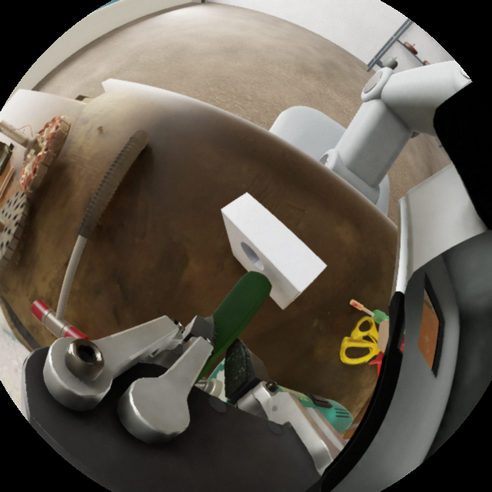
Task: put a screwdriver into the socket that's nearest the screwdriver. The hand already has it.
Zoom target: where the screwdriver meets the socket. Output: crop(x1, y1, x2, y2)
crop(170, 220, 320, 370)
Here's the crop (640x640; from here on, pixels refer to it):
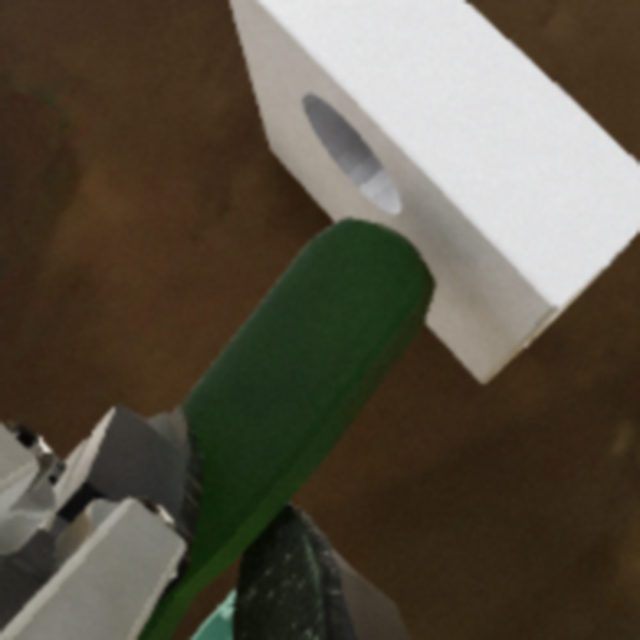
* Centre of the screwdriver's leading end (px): [396, 245]
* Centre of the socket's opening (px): [350, 154]
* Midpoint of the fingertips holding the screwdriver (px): [214, 471]
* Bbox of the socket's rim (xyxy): [302, 92, 401, 214]
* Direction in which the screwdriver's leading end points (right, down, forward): [0.60, -0.67, 0.44]
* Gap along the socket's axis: 5.5 mm
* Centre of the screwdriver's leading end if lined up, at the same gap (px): [327, 172]
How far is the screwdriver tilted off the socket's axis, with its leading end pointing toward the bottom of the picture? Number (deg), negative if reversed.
-11
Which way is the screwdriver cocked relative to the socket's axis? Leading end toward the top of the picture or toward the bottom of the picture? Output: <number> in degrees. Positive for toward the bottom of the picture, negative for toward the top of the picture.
-11
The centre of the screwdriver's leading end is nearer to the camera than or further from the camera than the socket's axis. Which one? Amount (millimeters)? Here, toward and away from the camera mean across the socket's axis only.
Hard to tell from this view: probably between 14.0 mm nearer and 3.0 mm nearer. I'd look again from closer, or from another side.
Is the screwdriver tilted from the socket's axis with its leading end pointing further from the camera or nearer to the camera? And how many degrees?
11 deg further
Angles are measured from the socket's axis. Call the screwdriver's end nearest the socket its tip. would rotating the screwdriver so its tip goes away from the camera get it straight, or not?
no
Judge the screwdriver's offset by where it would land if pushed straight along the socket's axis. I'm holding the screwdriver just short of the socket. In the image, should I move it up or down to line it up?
up
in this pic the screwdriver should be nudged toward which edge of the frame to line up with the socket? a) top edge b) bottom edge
a
